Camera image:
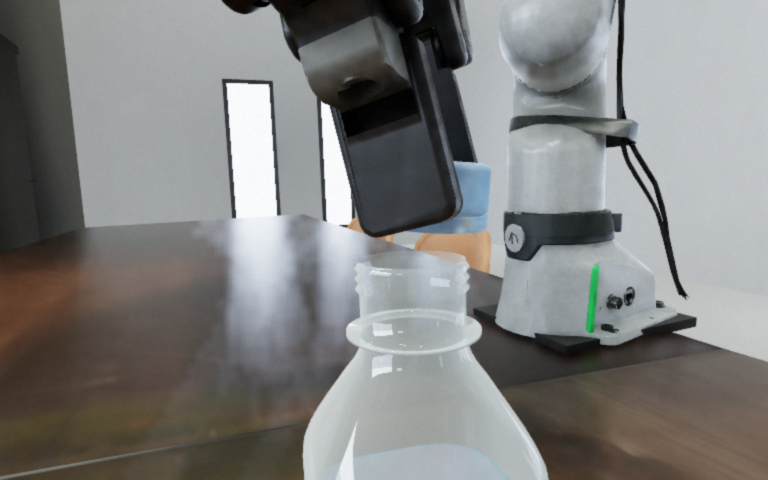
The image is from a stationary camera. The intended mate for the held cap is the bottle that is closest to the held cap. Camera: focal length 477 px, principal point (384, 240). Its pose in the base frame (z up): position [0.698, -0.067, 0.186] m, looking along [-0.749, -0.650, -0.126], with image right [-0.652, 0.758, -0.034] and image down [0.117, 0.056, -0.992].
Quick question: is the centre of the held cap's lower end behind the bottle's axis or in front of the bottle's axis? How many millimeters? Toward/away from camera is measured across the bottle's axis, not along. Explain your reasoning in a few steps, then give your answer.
Bottom at (423, 224), bottle at (411, 261)
Gap along the axis ≈ 7.9 mm
Pushed straight on, it lands at (423, 256)
Its miss has a component of 5.0 px away from the viewer
Scale that way ≈ 0.69 px/mm
Offset = 5.0 / 0.69 = 7.2 mm
Answer: Behind, 7.2 mm

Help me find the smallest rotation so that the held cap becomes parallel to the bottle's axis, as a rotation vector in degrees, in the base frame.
[6, 2, 0]

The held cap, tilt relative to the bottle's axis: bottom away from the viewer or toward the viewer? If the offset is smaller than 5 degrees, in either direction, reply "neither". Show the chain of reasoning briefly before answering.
If it were straight, the held cap would be seen about 84° from end-on
It's seen about 83° from end-on
Its rear end leans 84 - 83 = 1° toward the viewer, so its bottom points away from the viewer
Answer: neither

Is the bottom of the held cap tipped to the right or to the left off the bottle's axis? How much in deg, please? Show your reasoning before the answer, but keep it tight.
Bottom at (423, 224)
10 mm back along its center line: (426, 184)
If it were straight, that would be at (422, 184)
The difference has a component of 4.0 px to the right
At about 4.1 px/mm, that's 4.0 / 4.1 = 1.0 mm
Its rear end leans asin(1.0 / 10) = 6° that way, so its bottom points to the left
Answer: Left, 6 degrees

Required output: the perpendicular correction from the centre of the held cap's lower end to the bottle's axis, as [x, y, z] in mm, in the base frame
[7.7, 2.0, 0.0]

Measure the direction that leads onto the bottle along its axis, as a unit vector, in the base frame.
[0.00, 0.00, -1.00]
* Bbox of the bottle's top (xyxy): [354, 252, 469, 272]
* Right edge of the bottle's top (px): (469, 260)
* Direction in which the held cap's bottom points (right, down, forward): [-0.06, 0.99, 0.16]
